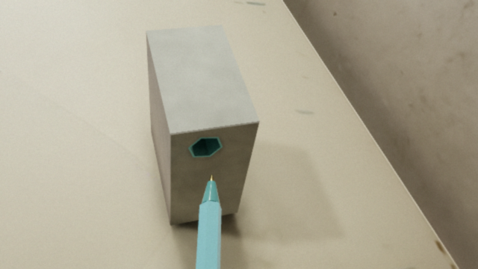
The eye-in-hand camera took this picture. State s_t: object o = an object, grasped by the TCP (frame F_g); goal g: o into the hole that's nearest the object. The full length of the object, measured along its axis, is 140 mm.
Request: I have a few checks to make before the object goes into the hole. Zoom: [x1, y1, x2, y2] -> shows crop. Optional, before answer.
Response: [140, 90, 290, 240]
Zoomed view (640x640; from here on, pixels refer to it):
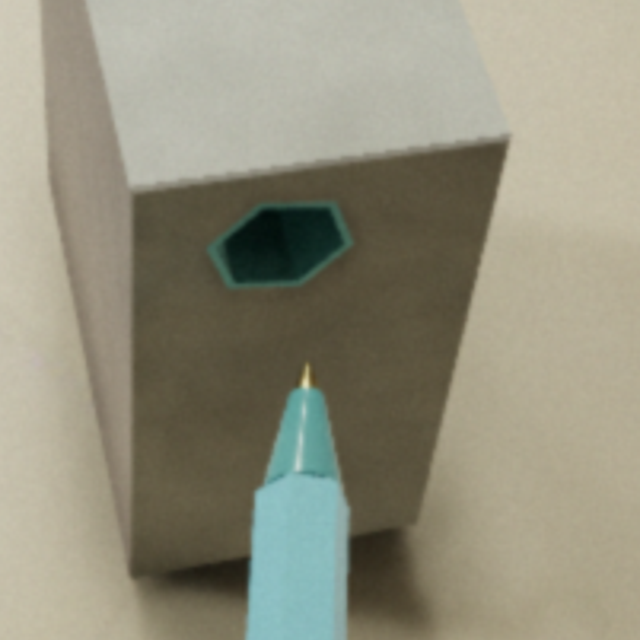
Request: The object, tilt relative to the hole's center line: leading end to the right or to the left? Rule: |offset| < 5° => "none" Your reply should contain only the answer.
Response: right
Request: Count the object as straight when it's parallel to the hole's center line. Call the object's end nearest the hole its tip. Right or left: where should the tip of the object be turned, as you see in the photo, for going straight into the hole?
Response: left
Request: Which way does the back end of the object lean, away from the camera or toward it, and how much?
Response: Toward the camera, 7 degrees.
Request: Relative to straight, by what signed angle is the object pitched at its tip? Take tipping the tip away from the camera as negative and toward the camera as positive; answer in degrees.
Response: -7°
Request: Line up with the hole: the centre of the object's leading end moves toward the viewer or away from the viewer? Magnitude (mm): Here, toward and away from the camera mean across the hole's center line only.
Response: away, 5.0 mm
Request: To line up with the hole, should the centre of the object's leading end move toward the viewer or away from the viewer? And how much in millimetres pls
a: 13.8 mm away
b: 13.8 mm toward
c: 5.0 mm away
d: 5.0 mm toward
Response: c
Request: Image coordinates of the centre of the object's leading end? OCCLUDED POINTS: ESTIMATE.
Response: [307, 364]
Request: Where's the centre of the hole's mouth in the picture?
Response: [281, 245]
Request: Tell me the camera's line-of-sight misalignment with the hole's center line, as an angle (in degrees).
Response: 55°
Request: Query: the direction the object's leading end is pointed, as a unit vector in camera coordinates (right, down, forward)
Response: [-0.01, -0.74, 0.68]
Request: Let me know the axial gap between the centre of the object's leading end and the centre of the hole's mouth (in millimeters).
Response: 16.5 mm
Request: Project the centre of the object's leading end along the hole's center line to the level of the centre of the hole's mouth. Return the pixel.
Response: [266, 218]
